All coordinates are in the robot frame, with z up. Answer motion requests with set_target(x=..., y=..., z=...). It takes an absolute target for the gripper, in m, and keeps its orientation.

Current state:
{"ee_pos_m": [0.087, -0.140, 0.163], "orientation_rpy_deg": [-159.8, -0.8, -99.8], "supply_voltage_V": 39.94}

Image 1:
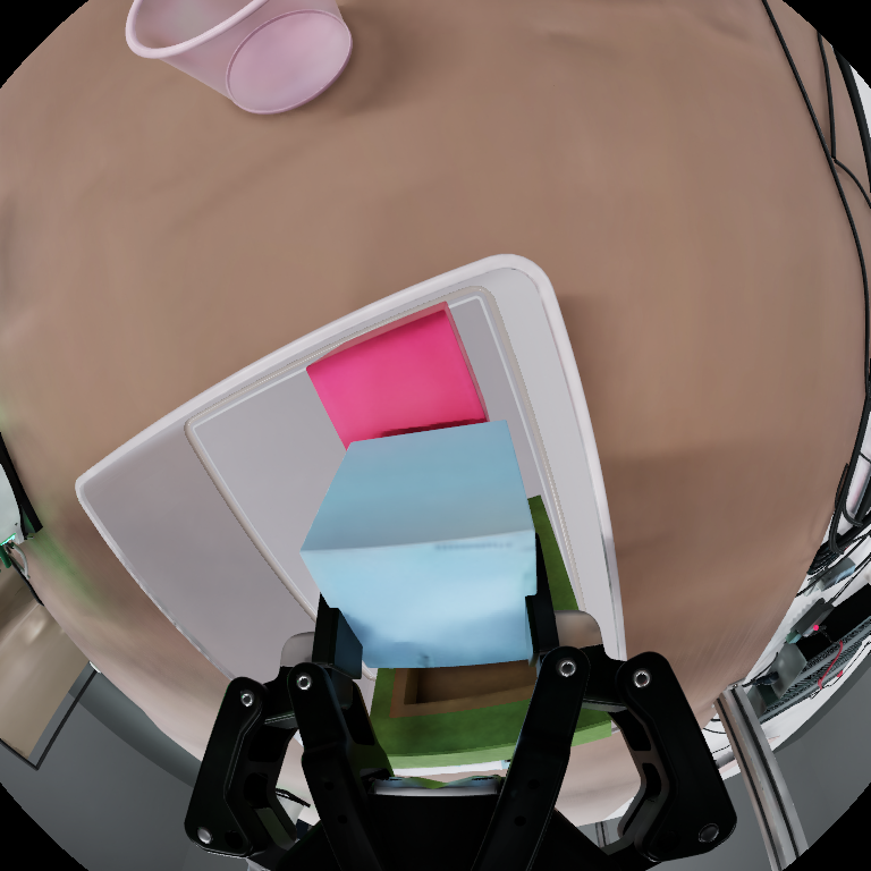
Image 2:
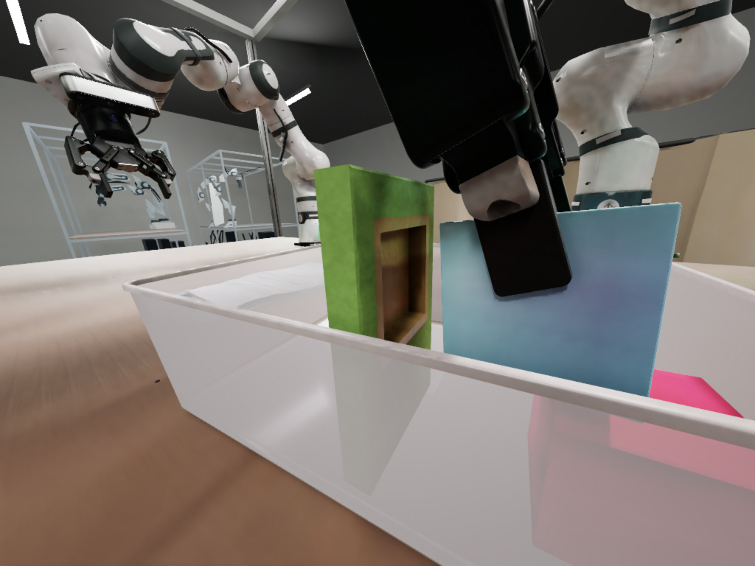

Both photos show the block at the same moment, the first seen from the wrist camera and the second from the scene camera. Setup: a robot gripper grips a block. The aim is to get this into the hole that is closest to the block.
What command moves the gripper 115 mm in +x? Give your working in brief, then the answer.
Now at [0.087, -0.140, 0.163]
Move by [0.115, 0.000, 0.000]
x: 0.087 + 0.115 = 0.202
y: -0.140 + 0.000 = -0.140
z: 0.163 + 0.000 = 0.163
Final answer: set_target(x=0.202, y=-0.140, z=0.163)
